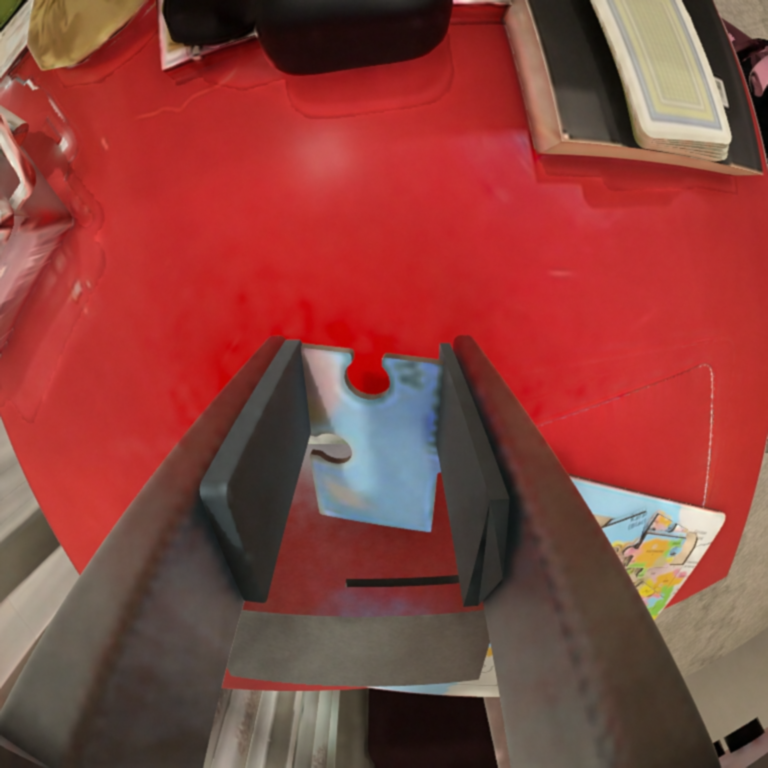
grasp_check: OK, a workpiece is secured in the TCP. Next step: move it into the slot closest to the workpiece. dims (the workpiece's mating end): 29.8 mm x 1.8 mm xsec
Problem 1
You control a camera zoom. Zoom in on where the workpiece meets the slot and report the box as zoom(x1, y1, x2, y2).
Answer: zoom(170, 290, 560, 680)
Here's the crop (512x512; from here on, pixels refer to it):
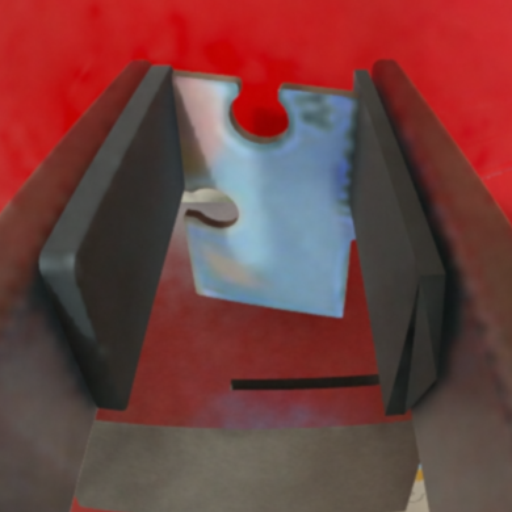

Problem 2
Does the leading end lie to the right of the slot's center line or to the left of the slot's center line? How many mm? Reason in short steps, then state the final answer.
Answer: Leading end at x=267, y=305, slot at x=306, y=383
Gap along the axis ≈ 17.4 mm
Pushed straight in, it lands at x=269, y=367
Its miss has a component of 36.8 px to the left
Scale that way ≈ 4.71 px/mm
Offset = 36.8 / 4.71 = 7.8 mm
Answer: left, 7.8 mm

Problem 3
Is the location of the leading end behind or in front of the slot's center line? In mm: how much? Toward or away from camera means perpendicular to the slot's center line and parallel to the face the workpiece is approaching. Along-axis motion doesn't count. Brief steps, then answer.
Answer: Leading end at x=267, y=305, slot at x=306, y=383
Gap along the axis ≈ 17.4 mm
Pushed straight in, it lands at x=269, y=367
Its miss has a component of 16.4 px away from the viewer
Scale that way ≈ 3.18 px/mm
Offset = 16.4 / 3.18 = 5.2 mm
Answer: behind, 5.2 mm

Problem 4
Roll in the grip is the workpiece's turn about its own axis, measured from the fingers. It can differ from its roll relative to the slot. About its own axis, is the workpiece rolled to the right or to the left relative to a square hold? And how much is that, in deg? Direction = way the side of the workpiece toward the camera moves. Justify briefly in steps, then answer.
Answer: Across its leading end, its midline runs from x=198, y=290 to x=339, y=318
Square in the fingers, that would run from x=194, y=303 to x=340, y=305
So it's rolled about 13° to the left
Answer: left, 13 deg

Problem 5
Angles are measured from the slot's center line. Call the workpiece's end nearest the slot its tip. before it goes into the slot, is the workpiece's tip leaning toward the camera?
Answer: no

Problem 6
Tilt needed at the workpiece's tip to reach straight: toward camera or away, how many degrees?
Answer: Toward, 17°

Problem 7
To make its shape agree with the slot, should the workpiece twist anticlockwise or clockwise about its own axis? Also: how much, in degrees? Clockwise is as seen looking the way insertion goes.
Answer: anticlockwise, 14 deg

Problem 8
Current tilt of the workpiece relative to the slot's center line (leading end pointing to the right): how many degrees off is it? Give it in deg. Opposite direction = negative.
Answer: -1

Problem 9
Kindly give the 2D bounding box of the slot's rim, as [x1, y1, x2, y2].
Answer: [230, 373, 381, 390]

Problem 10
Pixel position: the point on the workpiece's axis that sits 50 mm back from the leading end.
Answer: x=265, y=84

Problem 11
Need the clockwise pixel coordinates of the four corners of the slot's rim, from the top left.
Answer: x=231, y=378, x=378, y=373, x=381, y=384, x=230, y=390

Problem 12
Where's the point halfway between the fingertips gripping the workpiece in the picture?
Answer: x=262, y=129

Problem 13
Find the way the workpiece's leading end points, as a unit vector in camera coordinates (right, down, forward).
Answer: [-0.01, 0.83, 0.55]

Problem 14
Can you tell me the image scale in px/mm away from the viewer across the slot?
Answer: 3.3

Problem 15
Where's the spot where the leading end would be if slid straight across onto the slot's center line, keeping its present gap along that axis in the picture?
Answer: x=307, y=321

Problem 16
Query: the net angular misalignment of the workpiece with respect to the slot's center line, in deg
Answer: 17 deg
